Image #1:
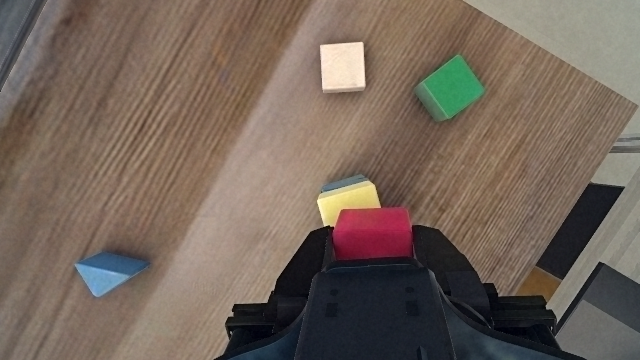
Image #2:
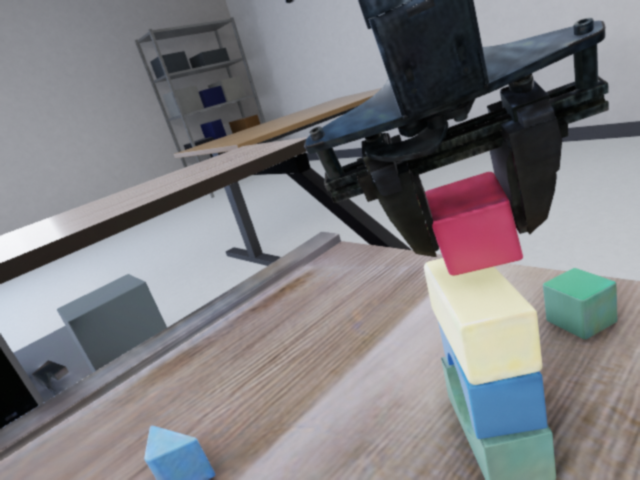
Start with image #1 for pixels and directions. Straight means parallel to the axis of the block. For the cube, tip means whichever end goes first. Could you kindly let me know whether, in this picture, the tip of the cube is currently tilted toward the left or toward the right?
The tip is tilted toward the right.

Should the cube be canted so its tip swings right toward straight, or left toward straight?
Left

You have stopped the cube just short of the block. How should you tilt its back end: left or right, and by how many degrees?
Right, 6.3°

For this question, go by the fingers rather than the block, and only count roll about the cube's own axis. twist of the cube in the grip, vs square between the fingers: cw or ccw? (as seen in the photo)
cw

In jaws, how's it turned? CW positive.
+2.3°

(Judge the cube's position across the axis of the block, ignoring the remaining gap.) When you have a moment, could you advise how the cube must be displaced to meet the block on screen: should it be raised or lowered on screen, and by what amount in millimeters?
Lowered, 8.3 mm

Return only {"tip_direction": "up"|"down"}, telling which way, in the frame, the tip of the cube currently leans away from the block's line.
{"tip_direction": "up"}

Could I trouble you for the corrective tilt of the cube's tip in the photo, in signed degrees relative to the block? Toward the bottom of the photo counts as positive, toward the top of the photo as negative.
+9.8°

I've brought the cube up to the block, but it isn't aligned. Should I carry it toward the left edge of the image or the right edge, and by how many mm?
The left edge, 5.5 mm

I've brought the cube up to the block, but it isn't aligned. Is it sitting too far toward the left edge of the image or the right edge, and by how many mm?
The right edge, 5.5 mm

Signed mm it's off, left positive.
-5.5 mm

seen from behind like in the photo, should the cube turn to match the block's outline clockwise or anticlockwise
anticlockwise
